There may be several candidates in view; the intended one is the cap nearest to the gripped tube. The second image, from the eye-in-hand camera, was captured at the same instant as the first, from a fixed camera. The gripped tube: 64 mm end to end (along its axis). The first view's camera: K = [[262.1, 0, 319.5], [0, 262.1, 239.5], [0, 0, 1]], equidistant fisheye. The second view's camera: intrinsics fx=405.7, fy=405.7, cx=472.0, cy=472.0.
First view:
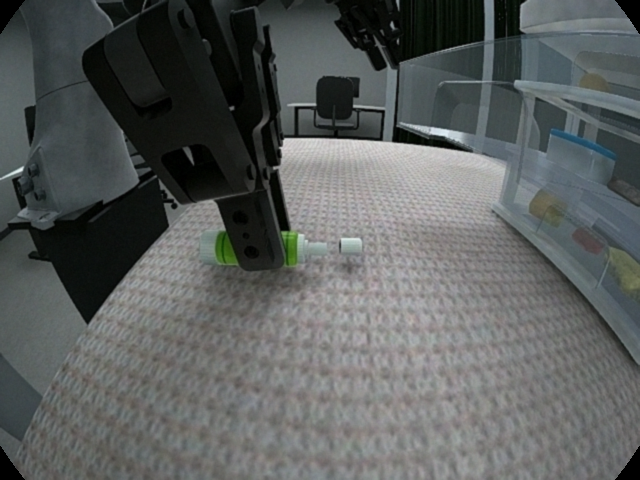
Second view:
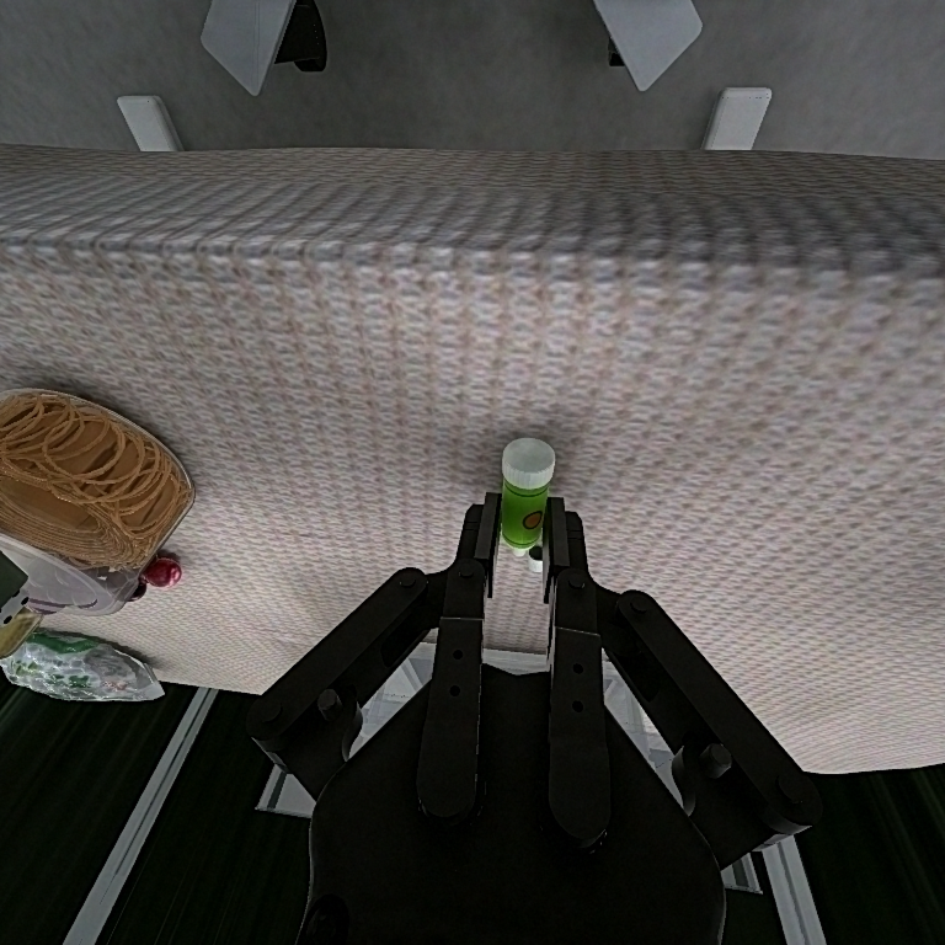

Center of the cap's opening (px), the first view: (340, 246)
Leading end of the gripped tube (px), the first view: (326, 249)
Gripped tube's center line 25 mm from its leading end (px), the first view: (276, 248)
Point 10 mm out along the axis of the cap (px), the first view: (321, 246)
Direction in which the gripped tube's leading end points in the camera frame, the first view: [1.00, 0.01, 0.01]
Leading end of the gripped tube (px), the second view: (518, 550)
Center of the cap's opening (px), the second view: (538, 553)
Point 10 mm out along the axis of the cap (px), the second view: (540, 541)
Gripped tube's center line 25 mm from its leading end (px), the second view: (522, 519)
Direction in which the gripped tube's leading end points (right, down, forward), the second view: [0.03, 0.68, 0.73]
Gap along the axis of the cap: 8 mm
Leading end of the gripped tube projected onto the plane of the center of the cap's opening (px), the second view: (518, 559)
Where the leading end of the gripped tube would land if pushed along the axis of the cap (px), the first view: (342, 249)

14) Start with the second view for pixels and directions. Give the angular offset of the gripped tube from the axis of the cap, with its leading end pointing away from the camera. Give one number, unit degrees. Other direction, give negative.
0

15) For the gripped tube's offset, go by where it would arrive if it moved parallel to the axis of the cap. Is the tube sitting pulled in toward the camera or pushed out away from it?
Pulled in toward the camera, 5 mm.

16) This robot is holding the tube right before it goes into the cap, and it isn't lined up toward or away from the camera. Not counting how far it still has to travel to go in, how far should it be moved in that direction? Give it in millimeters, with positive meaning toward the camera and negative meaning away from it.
-5 mm

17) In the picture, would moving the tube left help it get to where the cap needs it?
No
